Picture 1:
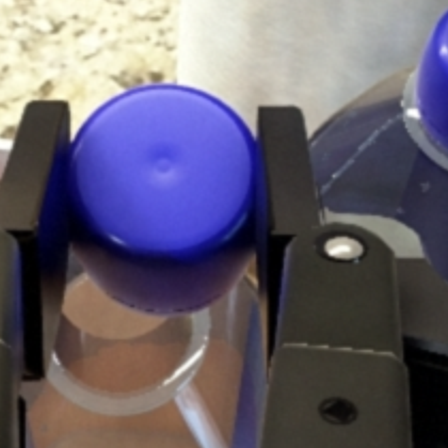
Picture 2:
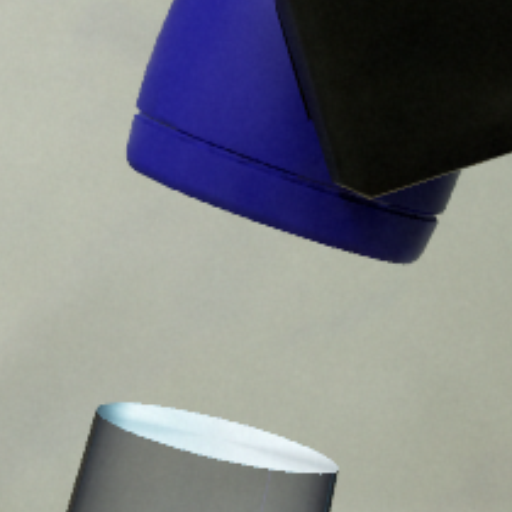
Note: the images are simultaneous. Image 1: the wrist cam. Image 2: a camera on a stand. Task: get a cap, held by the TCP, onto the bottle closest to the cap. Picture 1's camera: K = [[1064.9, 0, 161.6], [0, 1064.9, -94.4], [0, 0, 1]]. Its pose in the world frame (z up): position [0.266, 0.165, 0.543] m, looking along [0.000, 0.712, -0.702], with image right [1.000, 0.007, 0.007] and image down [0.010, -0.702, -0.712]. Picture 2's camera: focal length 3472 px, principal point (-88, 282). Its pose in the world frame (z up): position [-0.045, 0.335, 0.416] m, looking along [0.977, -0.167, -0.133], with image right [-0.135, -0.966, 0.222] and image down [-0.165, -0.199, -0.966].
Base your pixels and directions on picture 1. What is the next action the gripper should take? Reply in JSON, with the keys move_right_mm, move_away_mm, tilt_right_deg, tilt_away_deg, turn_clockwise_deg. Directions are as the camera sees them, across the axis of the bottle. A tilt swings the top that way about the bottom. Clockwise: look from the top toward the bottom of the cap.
{"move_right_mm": -7.9, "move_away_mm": 2.2, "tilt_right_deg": 2, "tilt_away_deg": 6, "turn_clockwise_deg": 0}
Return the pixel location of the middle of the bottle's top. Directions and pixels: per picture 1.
(119, 274)
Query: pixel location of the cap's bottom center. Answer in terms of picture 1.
(165, 226)
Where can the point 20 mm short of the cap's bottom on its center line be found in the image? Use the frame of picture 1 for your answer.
(163, 171)
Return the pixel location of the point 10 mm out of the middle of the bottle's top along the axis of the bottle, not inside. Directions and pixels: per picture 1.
(118, 246)
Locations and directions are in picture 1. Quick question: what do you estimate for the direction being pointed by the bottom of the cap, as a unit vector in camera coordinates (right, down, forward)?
[0.02, 0.64, 0.77]
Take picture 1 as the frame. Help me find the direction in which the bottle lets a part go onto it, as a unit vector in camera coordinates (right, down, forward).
[-0.01, 0.71, 0.70]
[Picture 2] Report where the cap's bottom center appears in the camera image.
(269, 212)
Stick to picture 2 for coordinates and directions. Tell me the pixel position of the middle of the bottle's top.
(217, 436)
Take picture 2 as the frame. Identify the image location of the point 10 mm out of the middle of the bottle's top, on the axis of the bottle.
(243, 331)
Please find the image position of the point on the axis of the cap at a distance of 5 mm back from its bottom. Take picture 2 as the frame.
(287, 162)
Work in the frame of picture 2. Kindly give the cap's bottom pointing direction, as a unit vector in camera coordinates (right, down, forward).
[-0.32, 0.94, 0.14]
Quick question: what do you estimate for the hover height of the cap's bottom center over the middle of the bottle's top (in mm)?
20 mm
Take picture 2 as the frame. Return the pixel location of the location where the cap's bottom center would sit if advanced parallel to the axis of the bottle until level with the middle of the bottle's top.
(218, 423)
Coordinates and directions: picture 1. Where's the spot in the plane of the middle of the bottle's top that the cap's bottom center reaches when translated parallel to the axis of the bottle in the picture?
(164, 286)
